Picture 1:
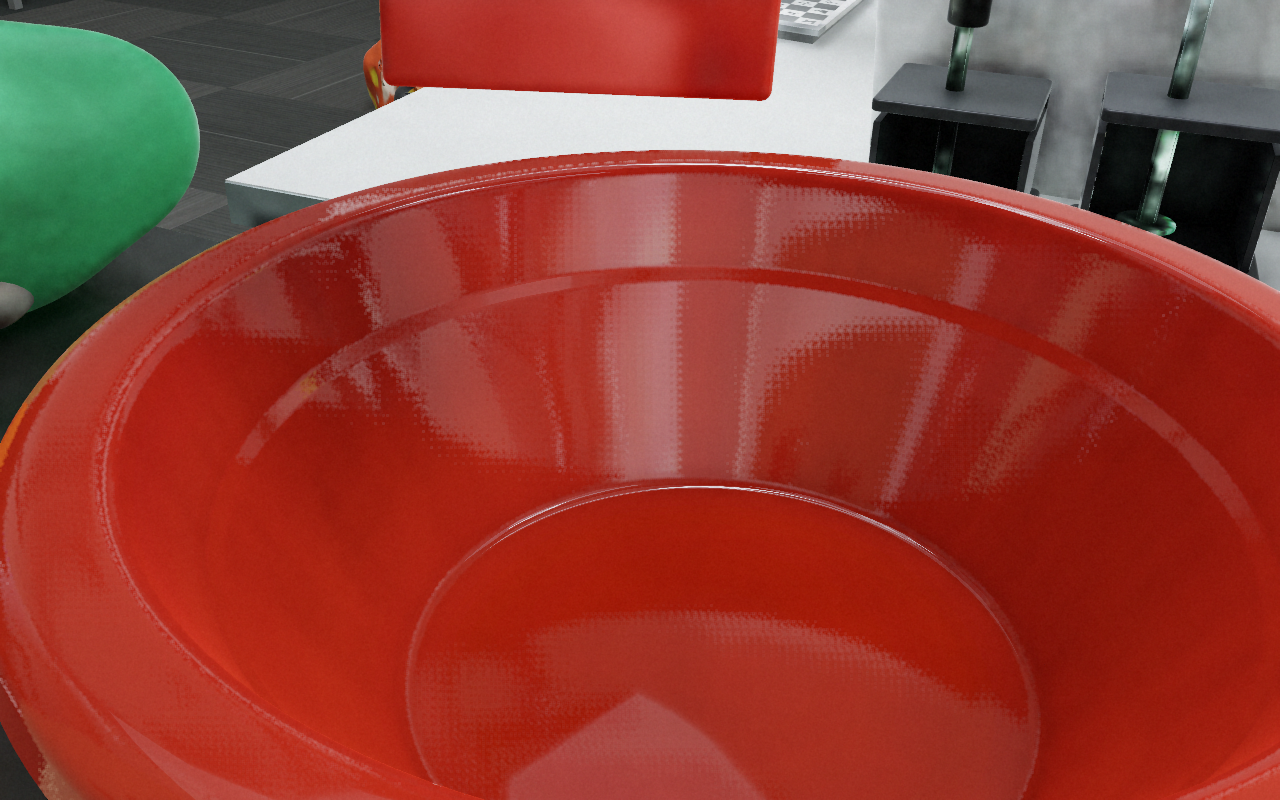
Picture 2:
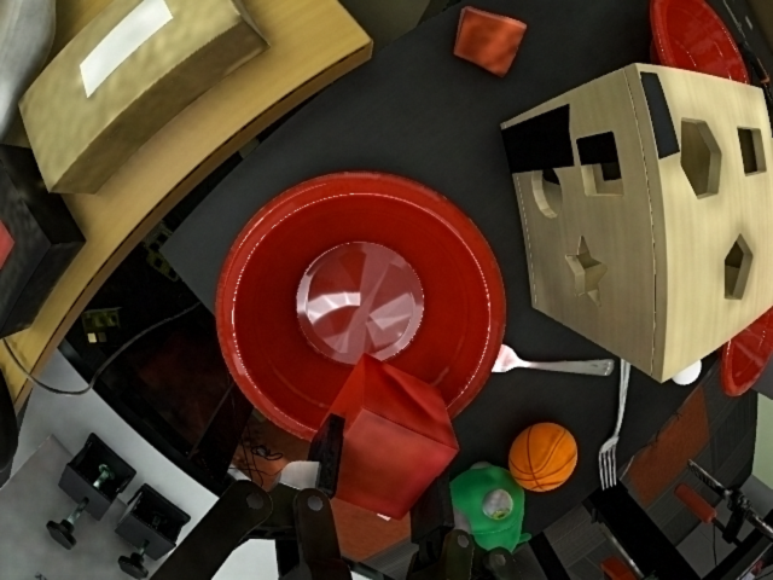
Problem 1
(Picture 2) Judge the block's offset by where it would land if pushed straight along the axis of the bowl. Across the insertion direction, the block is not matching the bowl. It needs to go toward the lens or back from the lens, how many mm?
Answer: Toward the lens, 31.8 mm.
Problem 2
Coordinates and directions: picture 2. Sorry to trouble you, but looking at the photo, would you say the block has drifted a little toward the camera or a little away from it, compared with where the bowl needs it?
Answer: away
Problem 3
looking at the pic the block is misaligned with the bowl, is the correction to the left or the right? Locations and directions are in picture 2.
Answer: to the left
